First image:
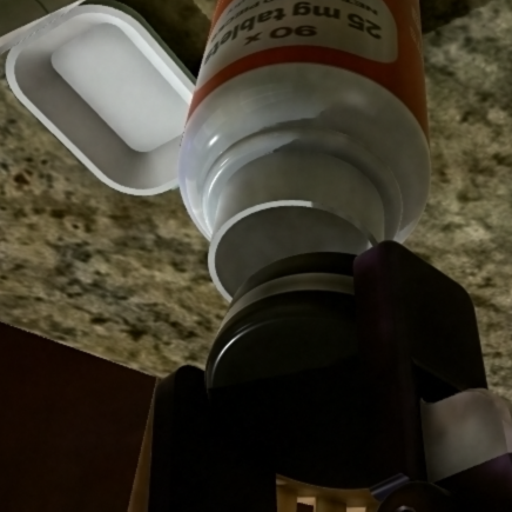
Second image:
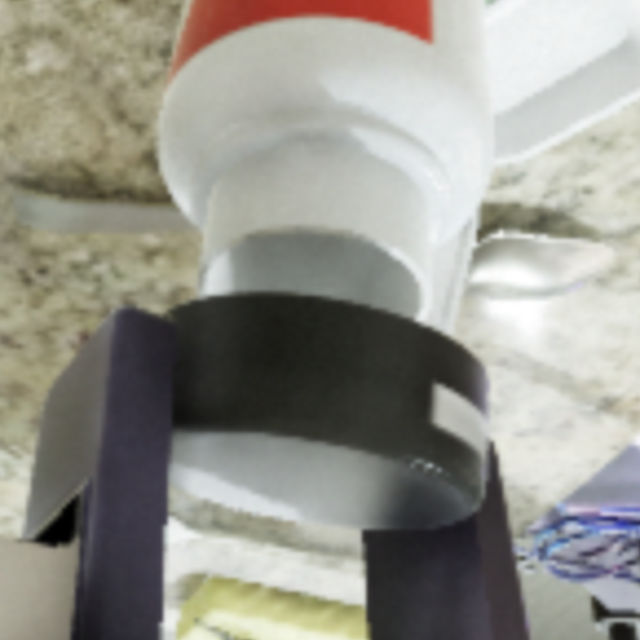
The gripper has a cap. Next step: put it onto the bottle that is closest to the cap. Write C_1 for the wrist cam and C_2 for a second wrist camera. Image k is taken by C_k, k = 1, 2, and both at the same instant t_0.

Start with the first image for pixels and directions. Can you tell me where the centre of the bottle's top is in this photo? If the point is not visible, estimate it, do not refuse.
x=296, y=267
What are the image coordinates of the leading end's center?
x=341, y=345
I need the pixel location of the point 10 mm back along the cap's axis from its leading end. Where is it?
x=330, y=387
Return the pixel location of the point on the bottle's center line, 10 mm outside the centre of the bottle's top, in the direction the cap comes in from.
x=292, y=309
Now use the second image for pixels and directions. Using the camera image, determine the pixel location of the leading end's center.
x=316, y=361
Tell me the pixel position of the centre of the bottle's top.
x=313, y=296
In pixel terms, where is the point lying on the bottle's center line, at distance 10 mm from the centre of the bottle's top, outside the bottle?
x=308, y=362
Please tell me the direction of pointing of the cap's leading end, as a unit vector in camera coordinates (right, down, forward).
[0.16, -0.83, 0.53]
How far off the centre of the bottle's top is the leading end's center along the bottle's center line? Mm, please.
14.9 mm
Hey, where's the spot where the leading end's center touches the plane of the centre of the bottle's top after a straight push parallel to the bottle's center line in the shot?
x=323, y=258
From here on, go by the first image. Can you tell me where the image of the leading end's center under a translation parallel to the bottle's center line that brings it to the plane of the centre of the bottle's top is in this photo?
x=343, y=281
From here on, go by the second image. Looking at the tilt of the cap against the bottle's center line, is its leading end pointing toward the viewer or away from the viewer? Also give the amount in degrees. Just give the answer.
Toward, 10°
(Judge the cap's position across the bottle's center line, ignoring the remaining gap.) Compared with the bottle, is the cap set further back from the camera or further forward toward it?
Further forward
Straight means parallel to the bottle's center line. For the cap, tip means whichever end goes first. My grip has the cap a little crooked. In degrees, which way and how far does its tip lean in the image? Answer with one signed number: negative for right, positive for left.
-4°
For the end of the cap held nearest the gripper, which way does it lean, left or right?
left
